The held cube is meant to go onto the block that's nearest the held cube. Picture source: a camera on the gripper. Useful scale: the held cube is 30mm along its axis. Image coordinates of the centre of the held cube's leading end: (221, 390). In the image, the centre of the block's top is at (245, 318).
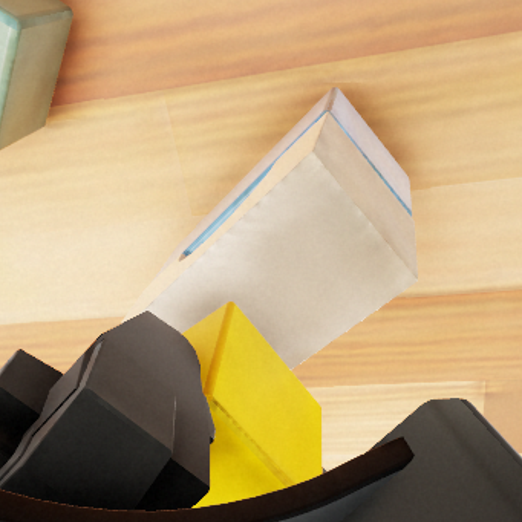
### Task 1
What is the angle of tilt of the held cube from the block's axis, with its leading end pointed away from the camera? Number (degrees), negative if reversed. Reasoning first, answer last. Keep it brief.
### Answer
If it were straight, the held cube would be seen about 38° from end-on
It's seen about 35° from end-on
Its tail end leans 38 - 35 = 3° toward the camera, so its leading end points away from the camera
=> 3
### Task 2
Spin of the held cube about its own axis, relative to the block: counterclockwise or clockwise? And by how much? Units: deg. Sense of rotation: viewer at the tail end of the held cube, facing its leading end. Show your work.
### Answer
Across its leading end, its midline runs from (172, 337) to (265, 438)
Matched to the block, that would run from (166, 342) to (272, 434)
So it's rolled about 7° clockwise
=> Clockwise, 7°
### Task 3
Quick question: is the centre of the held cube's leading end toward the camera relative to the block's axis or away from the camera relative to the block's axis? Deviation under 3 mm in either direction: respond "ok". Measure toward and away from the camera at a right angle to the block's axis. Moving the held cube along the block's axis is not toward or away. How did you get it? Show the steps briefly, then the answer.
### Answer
Leading end at (221, 390), block at (245, 318)
Gap along the axis ≈ 12.1 mm
Pushed straight on, it lands at (234, 357)
Its miss has a component of 39.5 px away from the camera
Scale that way ≈ 4.17 px/mm
Offset = 39.5 / 4.17 = 9.5 mm
=> Away
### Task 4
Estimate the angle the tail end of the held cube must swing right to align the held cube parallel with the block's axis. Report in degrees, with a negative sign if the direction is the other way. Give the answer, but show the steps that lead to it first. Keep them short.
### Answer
Leading end at (221, 390)
10 mm back along its center line: (214, 422)
If it were straight, that would be at (209, 423)
The difference has a component of 4.3 px right
At about 5.62 px/mm, that's 4.3 / 5.62 = 0.8 mm
Its tail end leans asin(0.8 / 10) = 5° that way, so its leading end points left
=> -5
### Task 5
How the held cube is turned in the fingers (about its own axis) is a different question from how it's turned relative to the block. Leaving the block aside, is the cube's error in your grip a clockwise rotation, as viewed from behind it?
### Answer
Yes
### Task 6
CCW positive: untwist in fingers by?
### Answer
+8°
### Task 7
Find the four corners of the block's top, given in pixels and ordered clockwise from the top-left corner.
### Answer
(99, 350), (312, 150), (420, 280), (199, 435)
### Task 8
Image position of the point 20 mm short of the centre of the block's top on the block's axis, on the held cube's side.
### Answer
(223, 375)
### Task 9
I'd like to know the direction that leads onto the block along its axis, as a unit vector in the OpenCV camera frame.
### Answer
[0.17, -0.61, 0.77]
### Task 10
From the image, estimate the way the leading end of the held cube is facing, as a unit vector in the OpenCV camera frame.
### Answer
[0.07, -0.60, 0.80]
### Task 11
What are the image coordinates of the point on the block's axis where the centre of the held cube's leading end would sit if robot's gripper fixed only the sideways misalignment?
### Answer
(232, 351)
